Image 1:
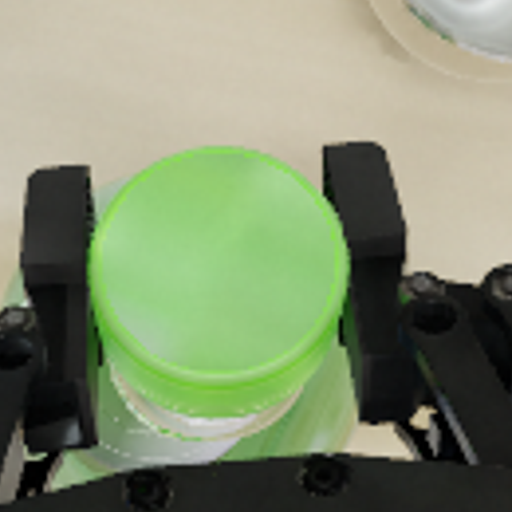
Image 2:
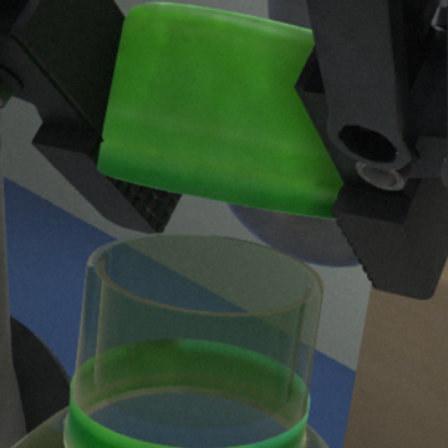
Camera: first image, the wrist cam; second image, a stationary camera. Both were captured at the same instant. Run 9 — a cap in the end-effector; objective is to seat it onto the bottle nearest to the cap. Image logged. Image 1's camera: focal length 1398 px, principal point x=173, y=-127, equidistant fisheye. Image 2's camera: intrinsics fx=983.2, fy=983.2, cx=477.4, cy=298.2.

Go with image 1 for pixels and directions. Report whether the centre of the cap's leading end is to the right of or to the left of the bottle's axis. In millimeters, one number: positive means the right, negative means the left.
-0.6
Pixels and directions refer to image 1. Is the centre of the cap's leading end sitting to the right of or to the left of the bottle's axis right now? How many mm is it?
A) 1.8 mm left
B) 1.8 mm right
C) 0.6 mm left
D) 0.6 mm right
C
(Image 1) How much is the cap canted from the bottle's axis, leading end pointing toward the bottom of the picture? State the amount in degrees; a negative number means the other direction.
+13
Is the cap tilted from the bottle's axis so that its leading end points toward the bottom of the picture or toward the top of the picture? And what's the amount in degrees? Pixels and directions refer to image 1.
13 degrees down
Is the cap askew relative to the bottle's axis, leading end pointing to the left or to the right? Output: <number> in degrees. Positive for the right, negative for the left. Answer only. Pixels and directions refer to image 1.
+5
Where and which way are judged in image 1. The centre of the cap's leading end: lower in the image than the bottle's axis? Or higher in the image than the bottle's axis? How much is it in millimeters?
5.0 mm higher
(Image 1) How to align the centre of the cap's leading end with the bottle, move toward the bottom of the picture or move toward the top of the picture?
down
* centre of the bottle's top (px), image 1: x=217, y=345
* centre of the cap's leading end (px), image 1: x=217, y=302
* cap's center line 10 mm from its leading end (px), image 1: x=215, y=278
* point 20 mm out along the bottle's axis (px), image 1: x=231, y=338
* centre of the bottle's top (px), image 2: x=209, y=272
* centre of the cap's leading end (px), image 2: x=241, y=196
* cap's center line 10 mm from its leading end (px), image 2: x=256, y=106
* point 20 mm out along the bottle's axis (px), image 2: x=229, y=89
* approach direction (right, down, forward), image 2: [-0.20, 0.92, 0.35]
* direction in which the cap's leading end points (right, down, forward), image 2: [-0.19, 0.97, 0.11]
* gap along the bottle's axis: 7.6 mm
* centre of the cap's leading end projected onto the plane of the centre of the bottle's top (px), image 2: x=233, y=260
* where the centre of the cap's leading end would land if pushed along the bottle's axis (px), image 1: x=212, y=306
